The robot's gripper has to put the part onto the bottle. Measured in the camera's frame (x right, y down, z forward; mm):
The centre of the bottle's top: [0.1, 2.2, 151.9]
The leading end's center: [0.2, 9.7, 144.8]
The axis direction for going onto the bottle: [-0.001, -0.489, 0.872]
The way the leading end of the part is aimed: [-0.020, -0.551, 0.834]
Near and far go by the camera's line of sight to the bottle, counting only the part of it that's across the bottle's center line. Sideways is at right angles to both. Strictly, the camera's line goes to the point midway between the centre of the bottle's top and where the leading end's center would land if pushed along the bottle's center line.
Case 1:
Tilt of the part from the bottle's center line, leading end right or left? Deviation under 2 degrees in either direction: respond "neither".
neither
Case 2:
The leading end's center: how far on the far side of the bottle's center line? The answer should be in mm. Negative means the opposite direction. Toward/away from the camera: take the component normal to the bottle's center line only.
3.1
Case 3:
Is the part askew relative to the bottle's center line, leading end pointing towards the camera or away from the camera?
Towards
